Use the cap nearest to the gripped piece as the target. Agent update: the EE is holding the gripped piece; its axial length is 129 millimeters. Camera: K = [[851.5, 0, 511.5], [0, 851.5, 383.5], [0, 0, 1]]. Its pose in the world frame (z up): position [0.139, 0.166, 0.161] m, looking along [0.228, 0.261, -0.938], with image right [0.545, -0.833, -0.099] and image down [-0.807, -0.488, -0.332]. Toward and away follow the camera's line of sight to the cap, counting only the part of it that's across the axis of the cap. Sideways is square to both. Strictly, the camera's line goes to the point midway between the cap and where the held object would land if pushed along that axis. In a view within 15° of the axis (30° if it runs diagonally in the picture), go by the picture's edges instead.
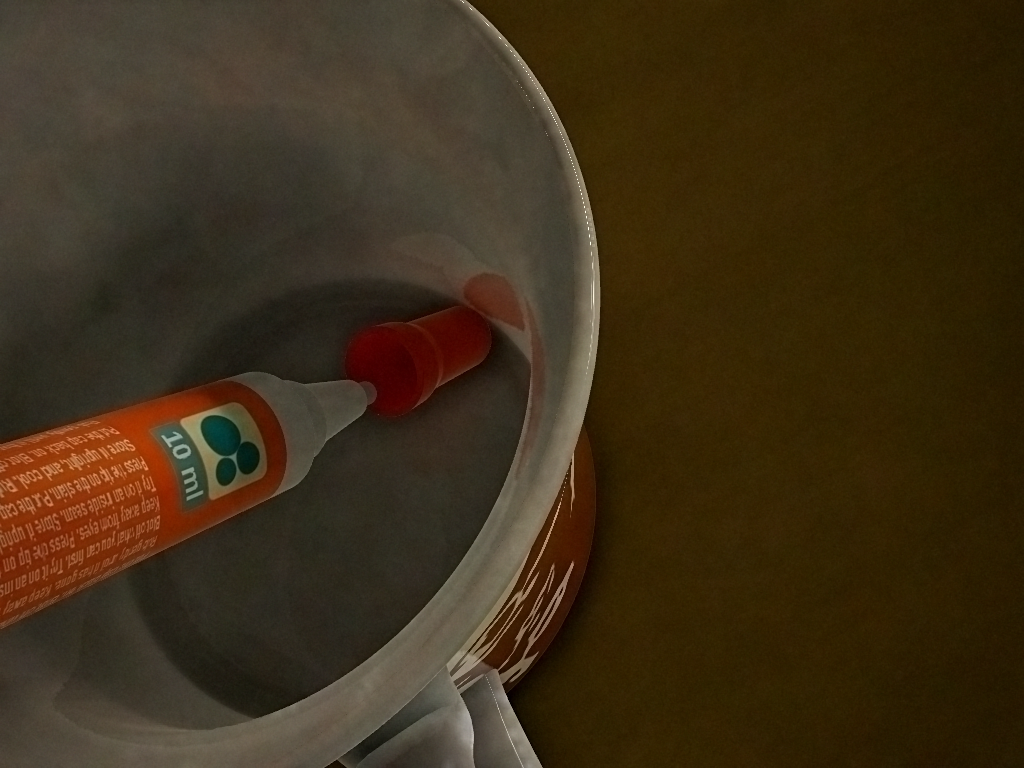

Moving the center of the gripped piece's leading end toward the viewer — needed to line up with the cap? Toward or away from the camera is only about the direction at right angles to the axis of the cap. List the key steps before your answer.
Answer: Leading end at (369, 391), cap at (383, 372)
Gap along the axis ≈ 4.4 mm
Pushed straight in, it lands at (385, 384)
Its miss has a component of 3.7 px away from the viewer
Scale that way ≈ 4.88 px/mm
Offset = 3.7 / 4.88 = 0.8 mm
=> yes
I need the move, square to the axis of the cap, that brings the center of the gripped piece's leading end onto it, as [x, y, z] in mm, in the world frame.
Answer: [1.3, 1.0, 1.1]
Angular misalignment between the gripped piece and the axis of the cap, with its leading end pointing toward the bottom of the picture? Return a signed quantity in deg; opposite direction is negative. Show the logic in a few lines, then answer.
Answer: Leading end at (369, 391)
50 mm back along its center line: (106, 493)
If it were straight, that would be at (106, 519)
The difference has a component of 23.4 px toward the top of the picture
At about 9.28 px/mm, that's 23.4 / 9.28 = 2.5 mm
Its back end leans asin(2.5 / 50) = 3° that way, so its leading end points toward the bottom of the picture
=> 3
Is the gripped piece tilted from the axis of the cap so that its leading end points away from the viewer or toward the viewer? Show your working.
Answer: If it were straight, the gripped piece would be seen about 39° from end-on
It's seen about 37° from end-on
Its back end leans 39 - 37 = 2° toward the viewer, so its leading end points away from the viewer
=> away
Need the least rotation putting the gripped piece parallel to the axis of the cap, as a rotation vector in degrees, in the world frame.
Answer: [1, -4, 1]
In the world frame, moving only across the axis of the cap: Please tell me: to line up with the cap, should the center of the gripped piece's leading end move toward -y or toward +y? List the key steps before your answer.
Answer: Move toward the bottom of the picture ≈ -1.9 mm, along [-0.48, -0.78, -0.41]
Move away from the viewer ≈ -0.8 mm, along [-0.59, 0.63, -0.50]
y: -1.9 × -0.78 + -0.8 × 0.63 = 1.0 mm
=> +y
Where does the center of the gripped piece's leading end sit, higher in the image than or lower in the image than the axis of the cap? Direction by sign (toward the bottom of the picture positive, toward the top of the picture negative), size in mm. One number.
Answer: 1.9
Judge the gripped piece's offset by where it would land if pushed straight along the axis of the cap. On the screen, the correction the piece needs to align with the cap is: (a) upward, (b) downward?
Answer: (a) upward
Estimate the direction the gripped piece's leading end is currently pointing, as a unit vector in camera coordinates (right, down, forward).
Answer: [0.42, -0.21, 0.88]
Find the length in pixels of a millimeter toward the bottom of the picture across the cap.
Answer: 6.1
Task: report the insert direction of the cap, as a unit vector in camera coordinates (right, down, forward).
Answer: [0.43, -0.27, 0.86]
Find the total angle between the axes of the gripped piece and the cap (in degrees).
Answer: 4 deg
